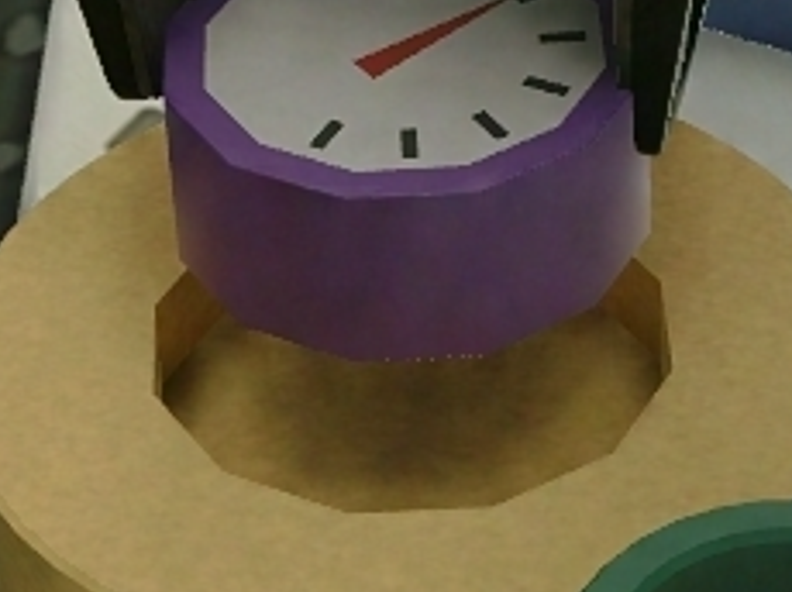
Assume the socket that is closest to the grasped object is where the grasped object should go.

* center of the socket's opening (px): (410,336)
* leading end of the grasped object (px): (411,209)
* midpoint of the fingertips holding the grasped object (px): (437,33)
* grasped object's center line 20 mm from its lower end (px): (403,46)
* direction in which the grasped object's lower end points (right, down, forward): [0.05, 0.78, 0.62]
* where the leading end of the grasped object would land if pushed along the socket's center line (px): (415,304)
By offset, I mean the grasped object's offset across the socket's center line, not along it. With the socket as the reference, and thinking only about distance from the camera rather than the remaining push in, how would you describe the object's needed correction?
Closer to the camera
